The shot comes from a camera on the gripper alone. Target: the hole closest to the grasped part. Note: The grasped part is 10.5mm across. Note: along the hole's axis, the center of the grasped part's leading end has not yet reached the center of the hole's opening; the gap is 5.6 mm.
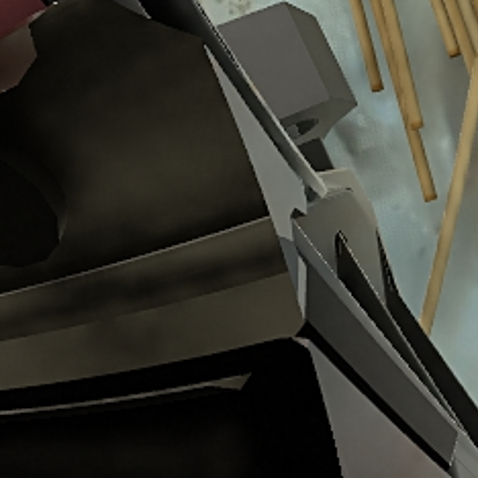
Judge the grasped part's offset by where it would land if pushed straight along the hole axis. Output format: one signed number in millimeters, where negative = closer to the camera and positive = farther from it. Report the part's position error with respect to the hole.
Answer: -8.9
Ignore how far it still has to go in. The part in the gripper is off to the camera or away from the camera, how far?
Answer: To the camera, 8.9 mm.
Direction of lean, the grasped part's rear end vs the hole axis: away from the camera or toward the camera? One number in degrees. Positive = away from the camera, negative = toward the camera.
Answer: 8
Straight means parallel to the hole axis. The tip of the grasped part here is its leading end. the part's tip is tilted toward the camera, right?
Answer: yes
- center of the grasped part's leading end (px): [297, 147]
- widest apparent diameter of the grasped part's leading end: 51 px
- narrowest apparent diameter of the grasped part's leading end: 4 px
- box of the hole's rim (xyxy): [265, 120, 315, 145]
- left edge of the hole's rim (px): [264, 144]
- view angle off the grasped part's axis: 86°
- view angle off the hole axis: 76°
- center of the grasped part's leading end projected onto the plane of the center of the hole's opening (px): [287, 123]
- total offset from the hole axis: 8.9 mm
